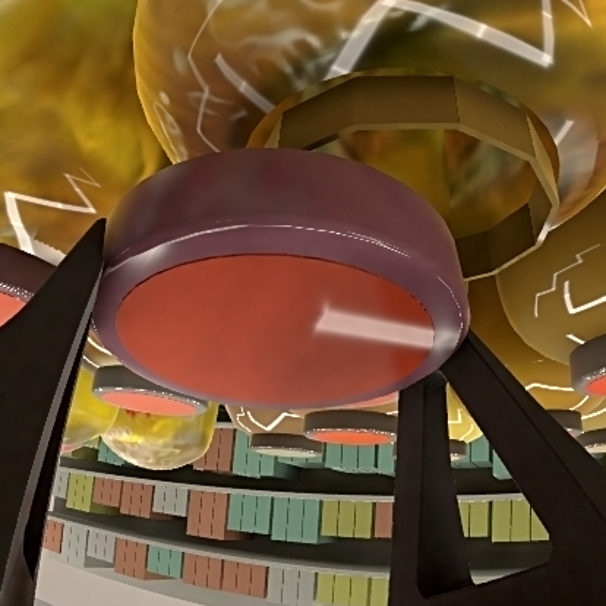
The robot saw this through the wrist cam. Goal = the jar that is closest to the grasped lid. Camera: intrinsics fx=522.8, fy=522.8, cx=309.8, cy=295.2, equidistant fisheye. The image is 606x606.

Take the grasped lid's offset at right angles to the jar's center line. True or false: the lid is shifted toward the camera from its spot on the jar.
False
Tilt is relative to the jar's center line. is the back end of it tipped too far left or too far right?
right
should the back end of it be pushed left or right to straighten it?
left
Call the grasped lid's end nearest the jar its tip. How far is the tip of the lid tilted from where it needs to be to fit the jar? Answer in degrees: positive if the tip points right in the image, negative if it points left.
-4°
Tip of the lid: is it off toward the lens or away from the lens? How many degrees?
Away from the lens, 8°
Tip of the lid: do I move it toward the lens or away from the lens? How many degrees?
Toward the lens, 8°
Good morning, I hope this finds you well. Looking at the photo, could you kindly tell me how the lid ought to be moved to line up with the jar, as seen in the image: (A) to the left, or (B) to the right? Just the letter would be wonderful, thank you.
B
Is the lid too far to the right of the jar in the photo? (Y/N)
N
